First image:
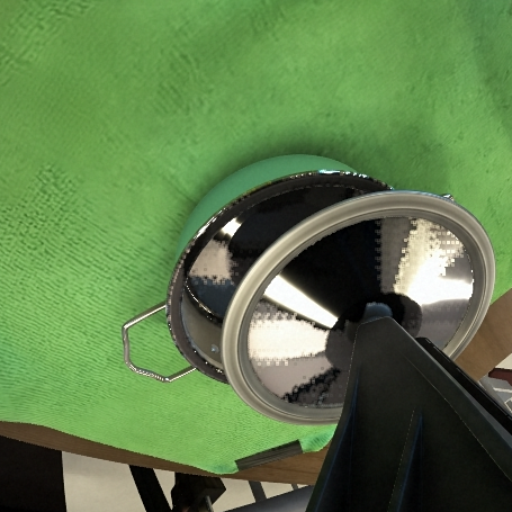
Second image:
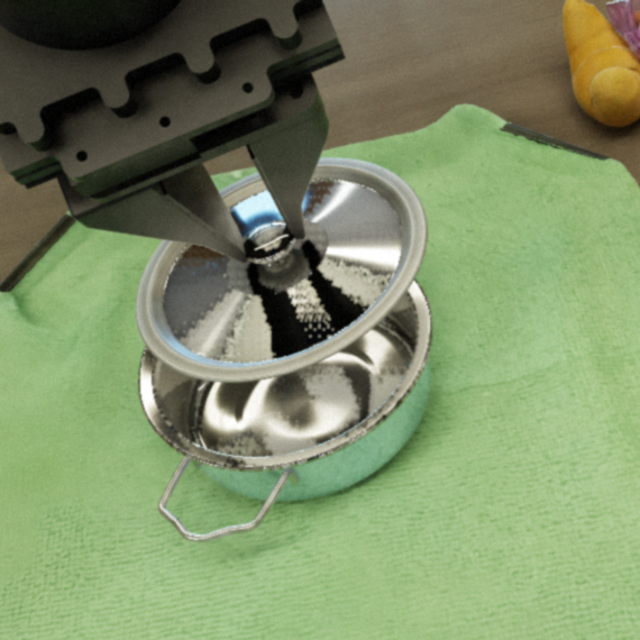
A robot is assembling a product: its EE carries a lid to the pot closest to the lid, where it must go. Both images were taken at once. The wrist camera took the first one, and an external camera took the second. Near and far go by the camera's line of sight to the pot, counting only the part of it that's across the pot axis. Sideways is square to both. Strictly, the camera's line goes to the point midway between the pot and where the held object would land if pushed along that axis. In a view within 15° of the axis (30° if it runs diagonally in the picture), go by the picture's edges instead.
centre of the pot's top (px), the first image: (307, 300)
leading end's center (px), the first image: (369, 326)
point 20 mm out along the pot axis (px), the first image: (327, 340)
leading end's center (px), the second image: (282, 265)
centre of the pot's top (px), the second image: (284, 344)
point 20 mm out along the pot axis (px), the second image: (265, 302)
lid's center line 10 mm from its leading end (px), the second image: (269, 243)
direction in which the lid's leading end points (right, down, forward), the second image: [0.22, 0.58, 0.78]
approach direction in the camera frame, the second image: [0.13, 0.59, 0.80]
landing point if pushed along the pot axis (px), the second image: (301, 312)
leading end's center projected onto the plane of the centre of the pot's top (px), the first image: (343, 285)

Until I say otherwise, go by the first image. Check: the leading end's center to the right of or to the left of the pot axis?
right

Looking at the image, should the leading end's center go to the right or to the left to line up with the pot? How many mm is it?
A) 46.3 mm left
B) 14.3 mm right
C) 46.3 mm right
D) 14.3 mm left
D

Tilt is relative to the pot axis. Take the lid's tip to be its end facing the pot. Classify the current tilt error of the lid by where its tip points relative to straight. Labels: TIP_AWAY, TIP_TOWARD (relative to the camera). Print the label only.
TIP_AWAY

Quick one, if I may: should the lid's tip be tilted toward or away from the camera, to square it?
Toward
